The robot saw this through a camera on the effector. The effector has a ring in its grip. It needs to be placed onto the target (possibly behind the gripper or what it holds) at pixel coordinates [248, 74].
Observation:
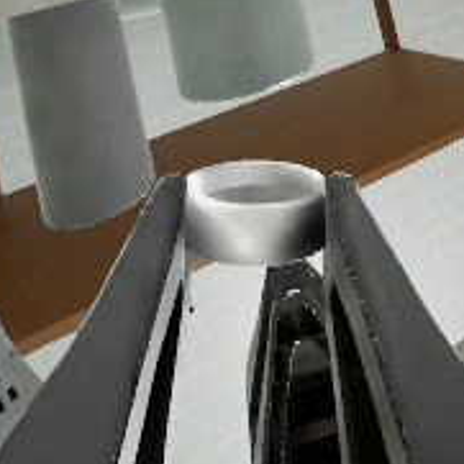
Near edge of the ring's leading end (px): (263, 208)
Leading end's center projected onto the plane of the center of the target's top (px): (233, 83)
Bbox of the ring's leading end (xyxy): [180, 160, 330, 208]
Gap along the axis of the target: 17.4 mm
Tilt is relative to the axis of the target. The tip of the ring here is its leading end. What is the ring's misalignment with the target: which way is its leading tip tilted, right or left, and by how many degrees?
Right, 14 degrees
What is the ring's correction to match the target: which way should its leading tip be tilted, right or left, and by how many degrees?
Left, 14 degrees
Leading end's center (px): (255, 181)
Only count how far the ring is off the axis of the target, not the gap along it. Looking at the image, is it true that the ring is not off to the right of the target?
Yes
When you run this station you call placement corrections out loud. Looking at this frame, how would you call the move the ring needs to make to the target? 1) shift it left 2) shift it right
2
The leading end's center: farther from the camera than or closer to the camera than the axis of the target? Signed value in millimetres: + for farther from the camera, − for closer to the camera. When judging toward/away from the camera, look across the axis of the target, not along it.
-3.3
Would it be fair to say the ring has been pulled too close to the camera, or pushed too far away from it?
pulled
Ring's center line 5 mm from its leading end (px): (255, 212)
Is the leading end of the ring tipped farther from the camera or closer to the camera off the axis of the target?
Farther
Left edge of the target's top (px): (178, 92)
